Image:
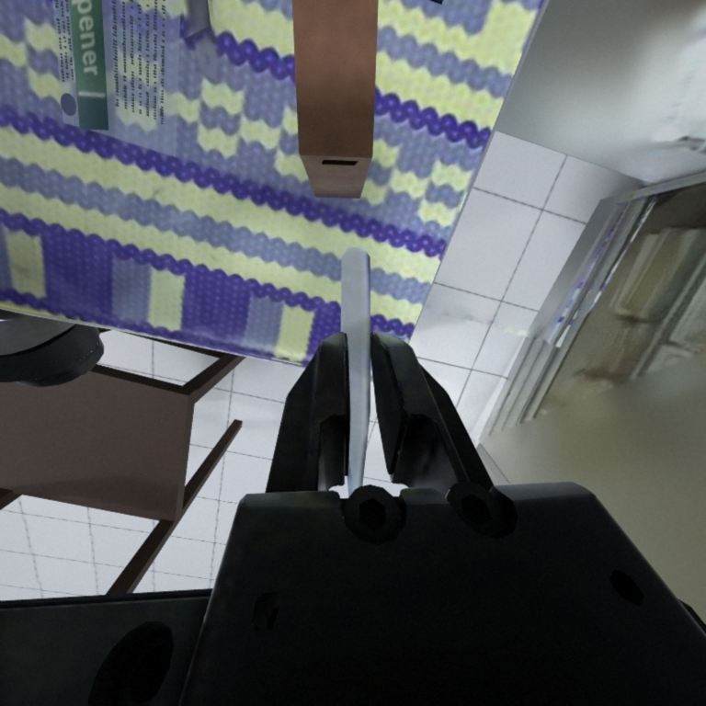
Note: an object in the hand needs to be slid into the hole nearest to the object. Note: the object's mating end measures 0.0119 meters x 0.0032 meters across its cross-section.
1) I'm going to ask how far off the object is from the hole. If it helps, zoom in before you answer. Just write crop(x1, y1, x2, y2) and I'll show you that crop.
crop(230, 70, 490, 330)
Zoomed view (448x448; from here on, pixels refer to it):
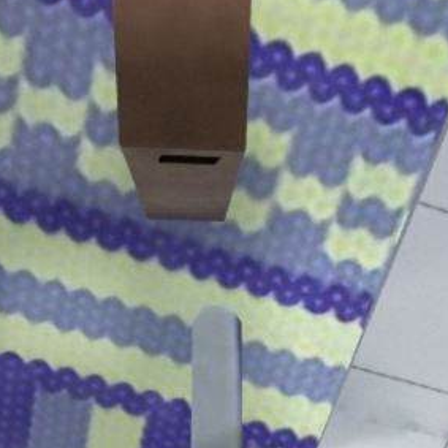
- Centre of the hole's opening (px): (188, 159)
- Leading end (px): (217, 306)
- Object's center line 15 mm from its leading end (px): (216, 375)
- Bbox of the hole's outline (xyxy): [157, 154, 220, 164]
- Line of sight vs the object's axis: 77°
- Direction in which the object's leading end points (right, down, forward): [0.00, -0.99, -0.17]
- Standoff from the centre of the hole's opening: 29.1 mm
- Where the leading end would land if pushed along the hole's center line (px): (220, 147)
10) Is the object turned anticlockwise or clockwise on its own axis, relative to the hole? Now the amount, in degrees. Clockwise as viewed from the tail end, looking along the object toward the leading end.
2° anticlockwise
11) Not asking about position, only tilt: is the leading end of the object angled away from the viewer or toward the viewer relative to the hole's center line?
Away
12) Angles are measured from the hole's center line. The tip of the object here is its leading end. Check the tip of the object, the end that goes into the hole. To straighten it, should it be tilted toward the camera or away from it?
Toward the camera
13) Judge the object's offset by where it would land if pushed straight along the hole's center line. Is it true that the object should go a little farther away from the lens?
Yes
